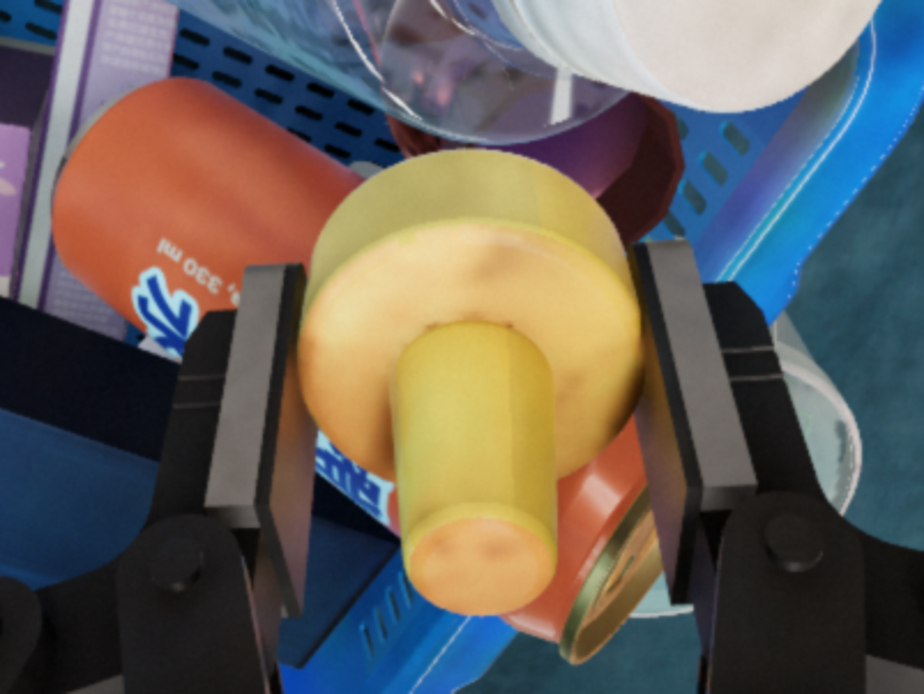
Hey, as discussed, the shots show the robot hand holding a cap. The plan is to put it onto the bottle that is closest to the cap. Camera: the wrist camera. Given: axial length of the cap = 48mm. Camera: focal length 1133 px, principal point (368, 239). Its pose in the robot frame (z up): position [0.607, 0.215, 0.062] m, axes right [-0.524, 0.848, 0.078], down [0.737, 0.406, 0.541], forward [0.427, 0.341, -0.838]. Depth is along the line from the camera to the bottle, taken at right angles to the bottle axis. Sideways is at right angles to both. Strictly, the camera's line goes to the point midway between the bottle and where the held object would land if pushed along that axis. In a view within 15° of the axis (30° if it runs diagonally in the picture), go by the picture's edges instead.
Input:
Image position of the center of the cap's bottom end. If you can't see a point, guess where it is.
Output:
(466, 283)
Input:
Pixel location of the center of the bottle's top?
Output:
(571, 177)
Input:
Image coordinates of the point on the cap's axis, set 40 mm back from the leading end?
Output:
(477, 509)
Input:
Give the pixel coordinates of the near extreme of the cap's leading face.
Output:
(414, 152)
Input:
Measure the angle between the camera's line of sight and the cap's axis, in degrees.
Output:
35 degrees
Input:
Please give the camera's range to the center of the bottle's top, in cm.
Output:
17.5 cm
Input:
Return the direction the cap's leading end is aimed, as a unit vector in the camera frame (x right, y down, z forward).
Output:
[0.04, -0.53, 0.84]
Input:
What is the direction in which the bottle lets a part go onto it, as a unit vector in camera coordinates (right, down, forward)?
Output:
[-0.08, -0.54, 0.84]
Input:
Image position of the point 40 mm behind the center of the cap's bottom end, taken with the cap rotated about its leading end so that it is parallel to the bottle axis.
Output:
(526, 511)
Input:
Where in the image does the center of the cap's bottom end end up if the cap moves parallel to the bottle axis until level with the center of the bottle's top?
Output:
(439, 179)
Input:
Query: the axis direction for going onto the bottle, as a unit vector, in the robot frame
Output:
[0.00, 0.00, -1.00]
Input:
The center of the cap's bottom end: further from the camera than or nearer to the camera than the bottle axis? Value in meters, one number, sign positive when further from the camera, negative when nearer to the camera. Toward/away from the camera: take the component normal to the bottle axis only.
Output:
-0.0078
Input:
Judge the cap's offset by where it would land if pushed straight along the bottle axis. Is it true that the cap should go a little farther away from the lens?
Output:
Yes
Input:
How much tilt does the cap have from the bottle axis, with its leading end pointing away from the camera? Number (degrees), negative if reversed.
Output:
3
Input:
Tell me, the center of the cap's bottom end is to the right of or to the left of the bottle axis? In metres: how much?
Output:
Left, 0.0187 m
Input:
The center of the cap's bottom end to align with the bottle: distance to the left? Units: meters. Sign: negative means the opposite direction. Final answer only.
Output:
-0.0187
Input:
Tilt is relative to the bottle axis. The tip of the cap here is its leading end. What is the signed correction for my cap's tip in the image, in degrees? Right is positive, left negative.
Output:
-6°
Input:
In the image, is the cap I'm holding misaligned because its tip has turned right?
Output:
Yes
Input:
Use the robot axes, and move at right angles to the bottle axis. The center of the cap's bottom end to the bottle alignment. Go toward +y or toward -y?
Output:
+y
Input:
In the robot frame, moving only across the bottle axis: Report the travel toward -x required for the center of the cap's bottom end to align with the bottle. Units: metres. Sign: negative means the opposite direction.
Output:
0.0101
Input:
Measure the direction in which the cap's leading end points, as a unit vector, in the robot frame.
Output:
[-0.06, 0.11, -0.99]
